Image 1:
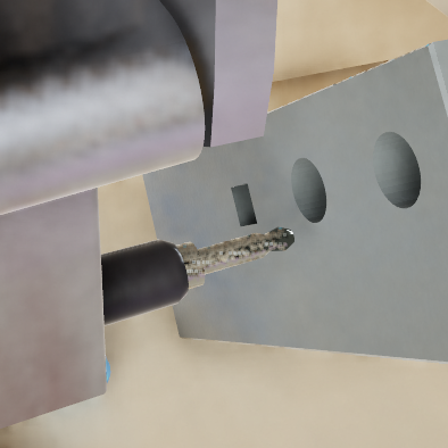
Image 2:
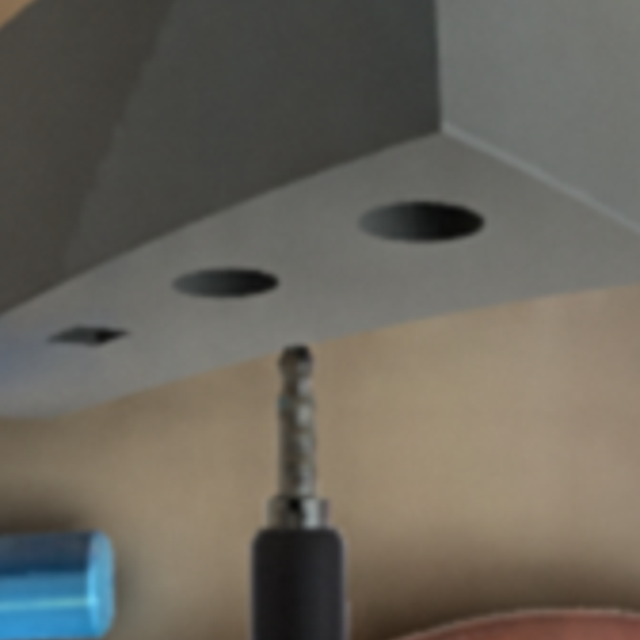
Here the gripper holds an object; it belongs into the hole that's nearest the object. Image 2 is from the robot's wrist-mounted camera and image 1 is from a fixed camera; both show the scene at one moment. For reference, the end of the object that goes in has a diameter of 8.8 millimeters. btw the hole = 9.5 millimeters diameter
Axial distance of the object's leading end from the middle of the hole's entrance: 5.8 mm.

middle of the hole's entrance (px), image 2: (225, 283)
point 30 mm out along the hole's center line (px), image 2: (230, 606)
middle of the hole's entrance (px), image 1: (308, 190)
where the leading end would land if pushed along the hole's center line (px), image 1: (328, 227)
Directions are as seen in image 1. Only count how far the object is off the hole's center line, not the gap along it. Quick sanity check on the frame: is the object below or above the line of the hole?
Below
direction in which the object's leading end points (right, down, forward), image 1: [0.95, -0.22, 0.23]
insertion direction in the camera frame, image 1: [0.95, -0.16, 0.28]
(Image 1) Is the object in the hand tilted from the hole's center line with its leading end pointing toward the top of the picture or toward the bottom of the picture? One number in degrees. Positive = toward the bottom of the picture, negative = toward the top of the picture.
-3
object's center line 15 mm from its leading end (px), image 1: (192, 264)
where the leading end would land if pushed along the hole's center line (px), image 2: (295, 286)
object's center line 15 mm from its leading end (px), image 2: (297, 504)
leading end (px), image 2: (296, 345)
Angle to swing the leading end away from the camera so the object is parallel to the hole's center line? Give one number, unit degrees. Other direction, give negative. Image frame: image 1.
3
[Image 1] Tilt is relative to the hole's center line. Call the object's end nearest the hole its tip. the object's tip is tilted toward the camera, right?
yes
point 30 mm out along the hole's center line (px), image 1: (112, 233)
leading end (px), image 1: (292, 235)
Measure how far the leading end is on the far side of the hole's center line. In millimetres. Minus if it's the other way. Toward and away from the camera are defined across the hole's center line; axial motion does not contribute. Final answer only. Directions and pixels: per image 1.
-3.0
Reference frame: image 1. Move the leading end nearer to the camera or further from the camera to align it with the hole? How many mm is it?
3.0 mm further
